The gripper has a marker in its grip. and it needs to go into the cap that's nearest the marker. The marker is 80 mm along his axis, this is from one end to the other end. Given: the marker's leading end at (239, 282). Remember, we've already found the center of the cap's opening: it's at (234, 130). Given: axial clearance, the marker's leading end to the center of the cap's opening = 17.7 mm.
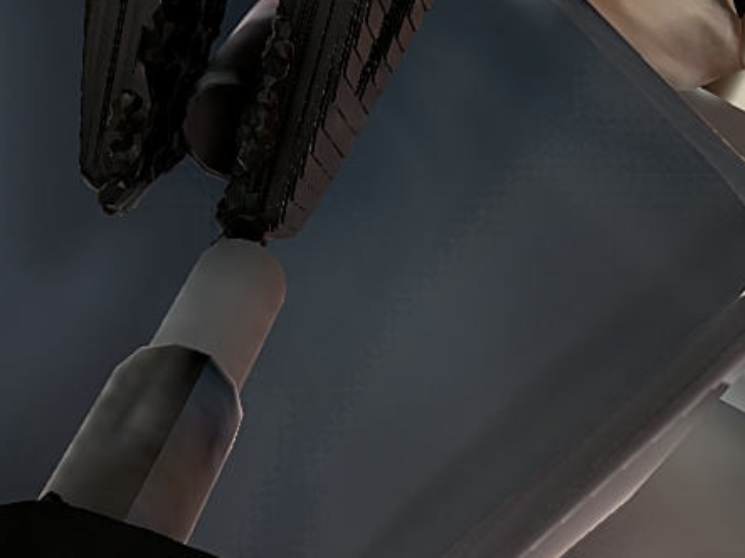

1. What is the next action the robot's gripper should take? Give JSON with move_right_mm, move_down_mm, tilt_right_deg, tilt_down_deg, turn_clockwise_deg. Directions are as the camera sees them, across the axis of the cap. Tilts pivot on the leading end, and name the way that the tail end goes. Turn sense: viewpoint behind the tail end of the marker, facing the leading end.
{"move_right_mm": -5.4, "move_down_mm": -6.3, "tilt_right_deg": -4, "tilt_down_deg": 2, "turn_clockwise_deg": 0}

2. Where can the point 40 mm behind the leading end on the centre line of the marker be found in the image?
(127, 495)

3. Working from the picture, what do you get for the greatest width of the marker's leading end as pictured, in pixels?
96 px

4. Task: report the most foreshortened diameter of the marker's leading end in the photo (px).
86 px

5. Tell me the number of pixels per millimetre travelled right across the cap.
11.0

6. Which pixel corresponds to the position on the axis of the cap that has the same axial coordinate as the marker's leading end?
(178, 206)

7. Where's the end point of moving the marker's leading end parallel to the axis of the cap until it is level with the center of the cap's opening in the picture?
(291, 202)

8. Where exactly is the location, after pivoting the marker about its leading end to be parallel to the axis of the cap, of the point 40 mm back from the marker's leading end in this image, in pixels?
(93, 510)

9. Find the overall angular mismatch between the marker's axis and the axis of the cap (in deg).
4 degrees
